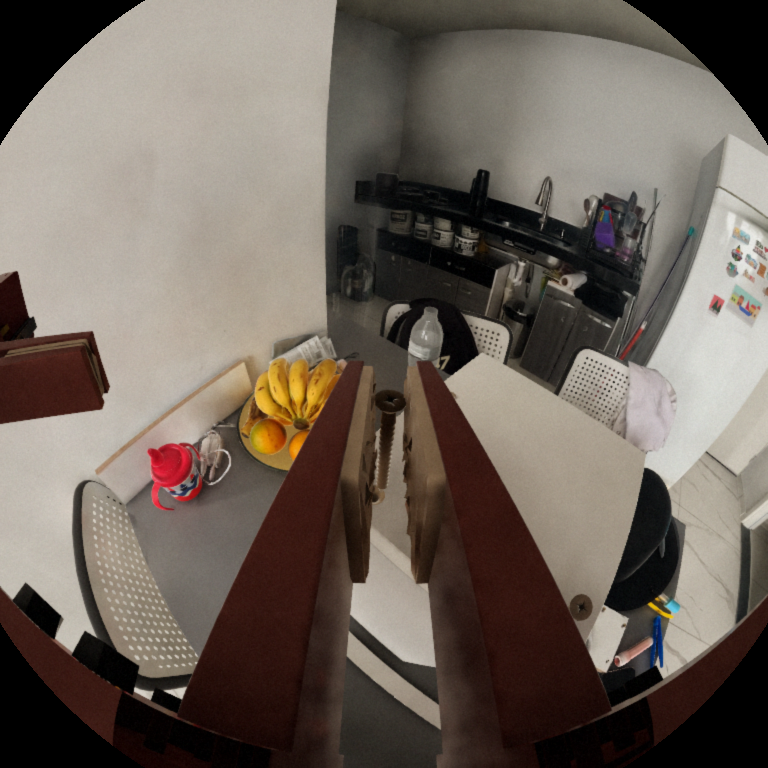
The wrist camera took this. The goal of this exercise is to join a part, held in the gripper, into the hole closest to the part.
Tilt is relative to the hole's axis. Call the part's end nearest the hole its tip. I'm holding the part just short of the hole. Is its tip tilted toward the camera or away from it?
Toward the camera.

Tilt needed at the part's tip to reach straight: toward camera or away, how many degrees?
Away, 4°

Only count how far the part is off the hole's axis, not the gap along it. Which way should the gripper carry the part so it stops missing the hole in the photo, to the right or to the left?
It should carry it to the left.

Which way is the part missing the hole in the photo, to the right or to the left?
It's missing it to the right.

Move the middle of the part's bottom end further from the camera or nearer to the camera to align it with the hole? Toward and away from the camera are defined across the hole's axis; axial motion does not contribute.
further

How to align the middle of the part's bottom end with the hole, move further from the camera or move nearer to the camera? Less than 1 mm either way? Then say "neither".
further
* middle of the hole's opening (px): [373, 494]
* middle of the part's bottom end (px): [380, 493]
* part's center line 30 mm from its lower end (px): [388, 421]
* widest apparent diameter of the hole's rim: 19 px
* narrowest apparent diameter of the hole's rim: 17 px
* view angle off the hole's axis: 29°
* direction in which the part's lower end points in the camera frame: [-0.06, 0.80, 0.60]
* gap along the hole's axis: 0.99 cm
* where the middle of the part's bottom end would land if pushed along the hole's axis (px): [379, 507]
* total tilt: 4°
